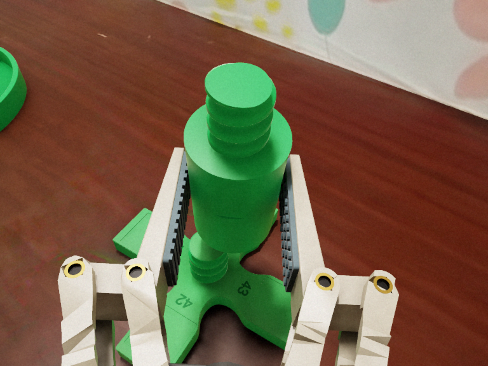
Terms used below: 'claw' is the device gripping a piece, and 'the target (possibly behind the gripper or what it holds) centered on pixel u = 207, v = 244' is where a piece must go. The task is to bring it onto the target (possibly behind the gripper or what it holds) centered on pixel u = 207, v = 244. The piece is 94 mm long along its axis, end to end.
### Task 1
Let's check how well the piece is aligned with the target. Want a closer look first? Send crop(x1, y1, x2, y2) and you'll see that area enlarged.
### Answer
crop(100, 60, 360, 320)
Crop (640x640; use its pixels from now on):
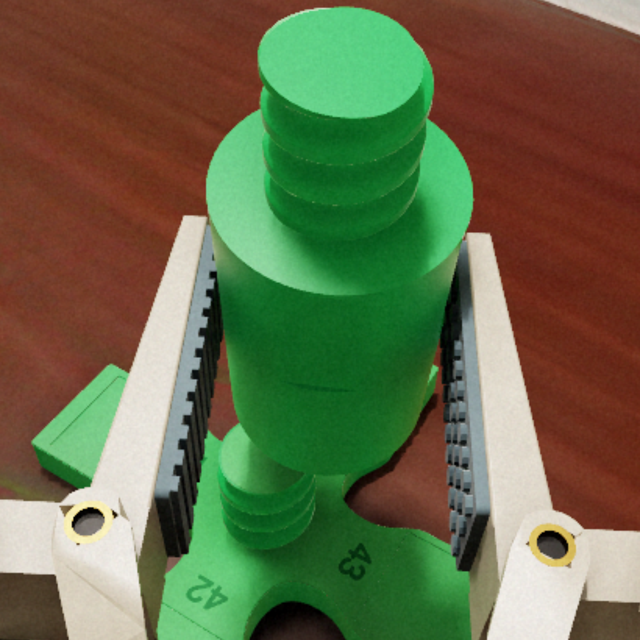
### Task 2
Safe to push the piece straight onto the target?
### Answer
Not yet. Tilt the piece's top 9.5 degrees to the far side, pivoting on its lower end. Shift the piece 14 mm left and 3 mm to the near side. Then slide it straight on.
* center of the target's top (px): [264, 453]
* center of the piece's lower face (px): [328, 385]
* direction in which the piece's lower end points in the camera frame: [-0.05, 0.55, 0.83]
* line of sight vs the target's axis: 33.4 degrees
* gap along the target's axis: 21 mm
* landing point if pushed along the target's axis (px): [326, 440]
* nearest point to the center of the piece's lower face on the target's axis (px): [262, 399]
